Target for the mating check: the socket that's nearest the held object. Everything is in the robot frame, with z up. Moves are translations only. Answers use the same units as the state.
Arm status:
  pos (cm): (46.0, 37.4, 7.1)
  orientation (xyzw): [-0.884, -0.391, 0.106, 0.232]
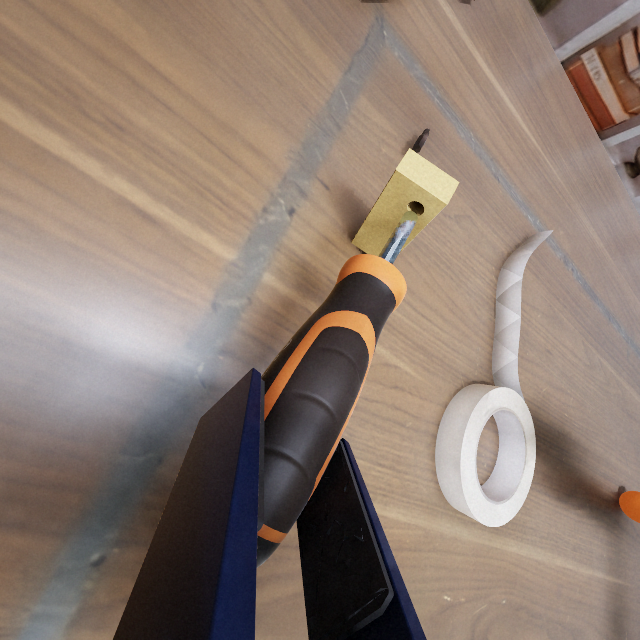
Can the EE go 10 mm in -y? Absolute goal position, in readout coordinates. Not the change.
(46.0, 36.4, 7.1)

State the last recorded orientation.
[-0.884, -0.391, 0.106, 0.232]
